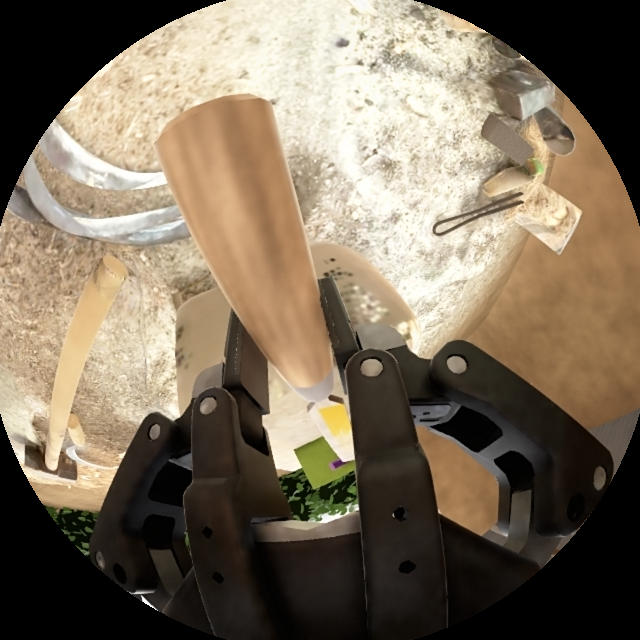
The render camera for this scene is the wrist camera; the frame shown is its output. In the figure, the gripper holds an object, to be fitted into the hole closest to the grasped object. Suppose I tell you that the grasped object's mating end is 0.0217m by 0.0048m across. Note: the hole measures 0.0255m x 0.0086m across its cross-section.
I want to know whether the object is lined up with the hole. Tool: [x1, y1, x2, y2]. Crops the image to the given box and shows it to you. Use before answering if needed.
[300, 410, 400, 510]
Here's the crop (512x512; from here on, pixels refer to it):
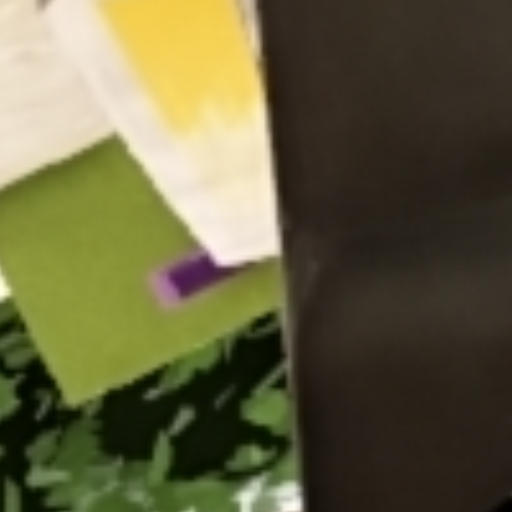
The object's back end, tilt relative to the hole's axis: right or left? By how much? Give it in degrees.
3 degrees left
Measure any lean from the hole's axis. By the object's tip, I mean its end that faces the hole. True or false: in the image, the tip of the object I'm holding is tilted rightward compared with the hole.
True
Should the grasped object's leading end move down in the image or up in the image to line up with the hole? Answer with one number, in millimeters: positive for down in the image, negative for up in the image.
3.7
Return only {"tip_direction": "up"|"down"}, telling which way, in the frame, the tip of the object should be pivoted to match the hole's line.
{"tip_direction": "up"}
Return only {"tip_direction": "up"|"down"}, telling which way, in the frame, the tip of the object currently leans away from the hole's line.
{"tip_direction": "down"}
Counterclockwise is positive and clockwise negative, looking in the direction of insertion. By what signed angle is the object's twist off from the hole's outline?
-16°
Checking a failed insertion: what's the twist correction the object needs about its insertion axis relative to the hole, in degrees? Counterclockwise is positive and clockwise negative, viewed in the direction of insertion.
16°
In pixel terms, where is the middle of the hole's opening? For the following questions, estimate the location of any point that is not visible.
(210, 265)
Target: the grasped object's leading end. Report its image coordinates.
(262, 248)
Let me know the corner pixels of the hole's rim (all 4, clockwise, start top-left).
(154, 274), (249, 225), (266, 255), (171, 304)
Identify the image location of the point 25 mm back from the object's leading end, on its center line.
(252, 228)
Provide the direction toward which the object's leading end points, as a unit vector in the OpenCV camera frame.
[0.21, 0.70, 0.68]
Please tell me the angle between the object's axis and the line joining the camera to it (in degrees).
12
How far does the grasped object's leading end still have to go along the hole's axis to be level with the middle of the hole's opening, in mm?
Hard to tell from nearly end-on: roughly 0 to 22 mm. A look from the side would help.
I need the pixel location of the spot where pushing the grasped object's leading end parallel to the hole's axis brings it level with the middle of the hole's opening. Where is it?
(262, 248)
